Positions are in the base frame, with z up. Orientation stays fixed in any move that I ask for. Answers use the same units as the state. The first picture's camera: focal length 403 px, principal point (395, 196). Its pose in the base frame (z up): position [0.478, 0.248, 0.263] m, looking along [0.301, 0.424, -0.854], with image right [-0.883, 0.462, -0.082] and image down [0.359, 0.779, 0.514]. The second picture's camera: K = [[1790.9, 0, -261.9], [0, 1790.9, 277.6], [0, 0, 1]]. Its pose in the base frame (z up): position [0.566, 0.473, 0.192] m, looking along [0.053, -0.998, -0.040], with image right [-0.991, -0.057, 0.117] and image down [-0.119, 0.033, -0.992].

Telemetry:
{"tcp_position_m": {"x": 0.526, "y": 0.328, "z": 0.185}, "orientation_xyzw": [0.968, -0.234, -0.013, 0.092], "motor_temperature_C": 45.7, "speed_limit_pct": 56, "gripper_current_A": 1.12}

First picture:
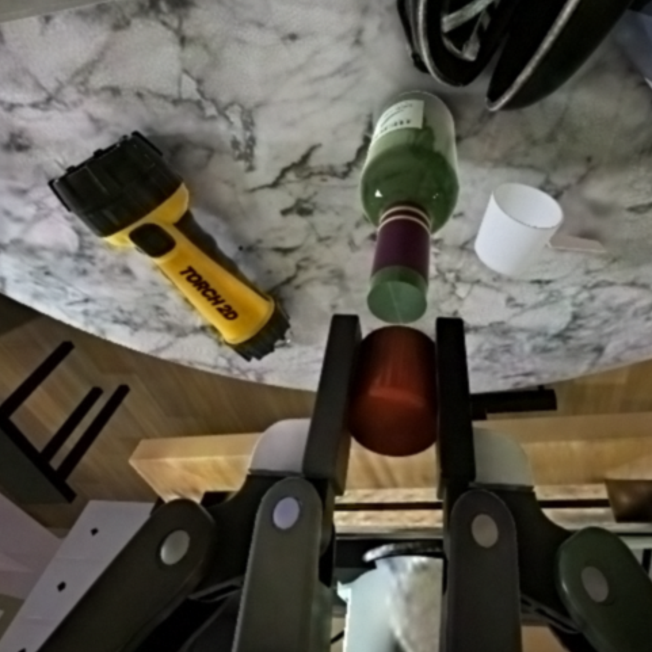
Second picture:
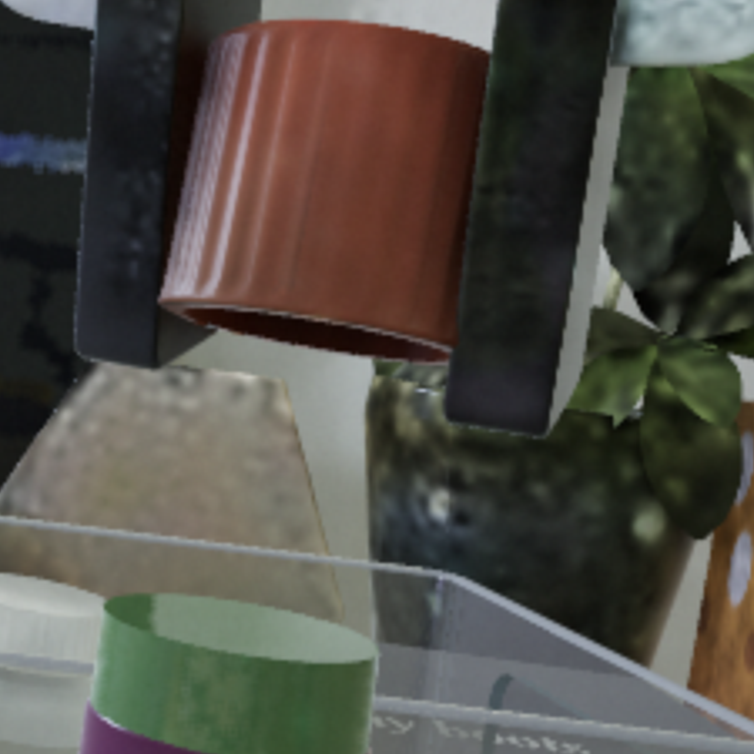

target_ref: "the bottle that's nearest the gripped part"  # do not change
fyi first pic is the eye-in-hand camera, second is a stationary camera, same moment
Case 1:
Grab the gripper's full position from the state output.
{"x": 0.526, "y": 0.328, "z": 0.185}
